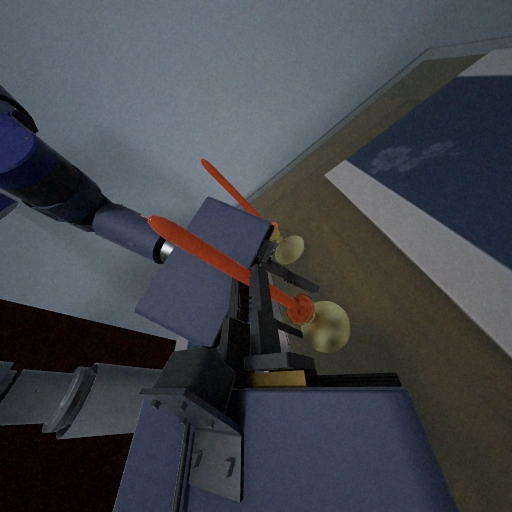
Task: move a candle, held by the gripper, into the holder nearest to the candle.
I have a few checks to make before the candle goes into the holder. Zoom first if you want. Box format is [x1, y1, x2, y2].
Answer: [240, 260, 340, 360]
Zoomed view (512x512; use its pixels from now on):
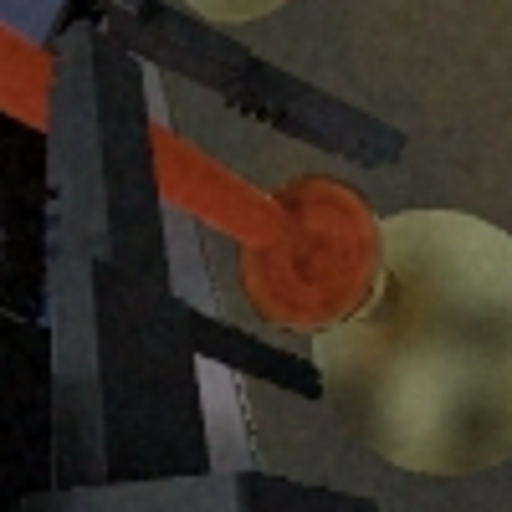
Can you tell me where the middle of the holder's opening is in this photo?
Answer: (305, 249)
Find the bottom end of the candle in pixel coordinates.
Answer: (262, 223)
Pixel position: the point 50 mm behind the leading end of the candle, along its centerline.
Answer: (147, 153)
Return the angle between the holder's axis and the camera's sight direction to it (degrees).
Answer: 33°
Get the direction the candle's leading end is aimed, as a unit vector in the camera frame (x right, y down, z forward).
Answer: [0.56, 0.44, 0.70]
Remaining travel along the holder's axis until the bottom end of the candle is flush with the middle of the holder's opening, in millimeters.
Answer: 6.9 mm
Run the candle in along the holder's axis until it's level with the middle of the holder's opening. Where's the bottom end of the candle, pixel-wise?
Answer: (277, 233)
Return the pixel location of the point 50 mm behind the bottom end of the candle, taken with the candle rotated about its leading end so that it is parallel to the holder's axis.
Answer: (127, 133)
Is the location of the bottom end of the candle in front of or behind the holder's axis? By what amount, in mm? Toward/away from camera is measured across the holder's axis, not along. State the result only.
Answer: Behind, 8.1 mm
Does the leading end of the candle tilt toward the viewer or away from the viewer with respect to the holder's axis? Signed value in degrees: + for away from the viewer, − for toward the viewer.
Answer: 8
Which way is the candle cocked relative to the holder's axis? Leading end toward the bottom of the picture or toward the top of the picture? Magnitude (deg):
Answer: Up, 1°
